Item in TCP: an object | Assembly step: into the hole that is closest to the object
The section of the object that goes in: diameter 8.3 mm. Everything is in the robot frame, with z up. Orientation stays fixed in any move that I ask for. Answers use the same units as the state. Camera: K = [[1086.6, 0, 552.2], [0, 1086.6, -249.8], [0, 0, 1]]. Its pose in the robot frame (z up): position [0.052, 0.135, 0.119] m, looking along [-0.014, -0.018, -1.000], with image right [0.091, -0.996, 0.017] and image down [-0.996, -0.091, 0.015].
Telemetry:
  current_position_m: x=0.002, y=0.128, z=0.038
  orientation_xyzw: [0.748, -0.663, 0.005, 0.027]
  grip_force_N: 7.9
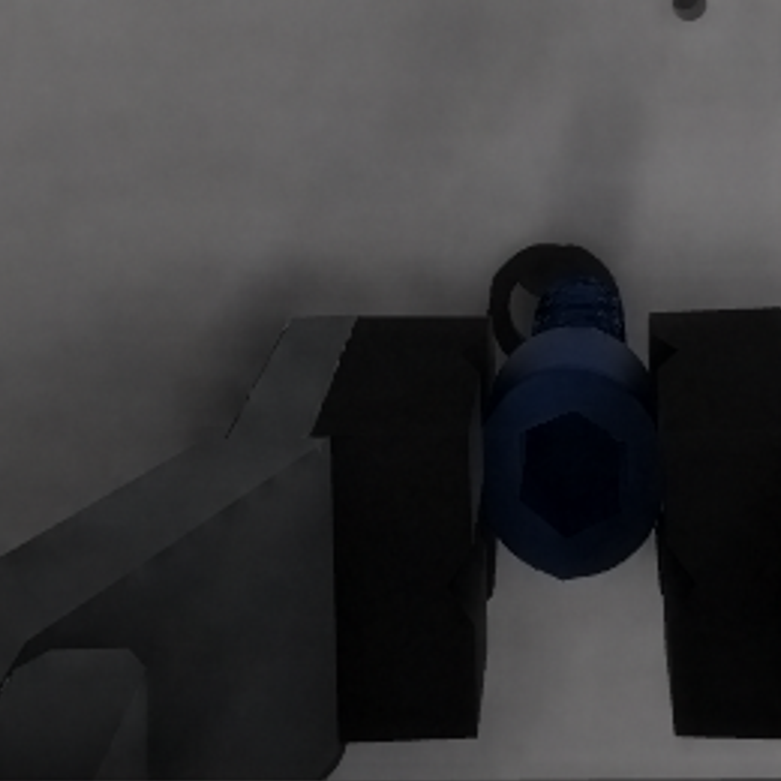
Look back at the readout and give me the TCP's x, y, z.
x=0.002, y=0.128, z=0.038
